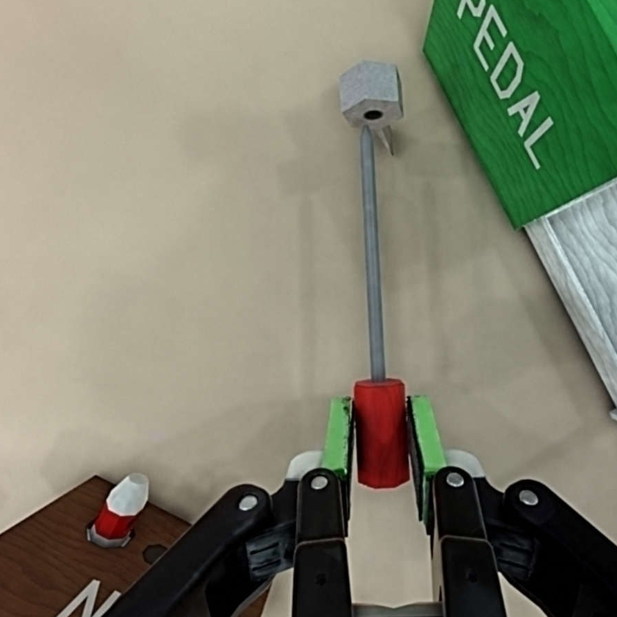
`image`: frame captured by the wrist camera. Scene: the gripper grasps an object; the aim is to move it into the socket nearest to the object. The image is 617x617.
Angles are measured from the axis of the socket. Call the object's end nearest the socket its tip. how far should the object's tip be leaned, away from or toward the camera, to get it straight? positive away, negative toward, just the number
-2°
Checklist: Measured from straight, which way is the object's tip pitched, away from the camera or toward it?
The tip is pitched 2° away from the camera.
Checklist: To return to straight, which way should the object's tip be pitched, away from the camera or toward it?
The tip should be pitched 2° toward the camera.
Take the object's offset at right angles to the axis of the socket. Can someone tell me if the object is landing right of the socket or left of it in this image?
It's landing left of it.
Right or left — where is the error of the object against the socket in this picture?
Left
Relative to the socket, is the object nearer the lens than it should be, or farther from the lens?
Farther
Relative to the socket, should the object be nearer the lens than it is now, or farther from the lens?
Nearer
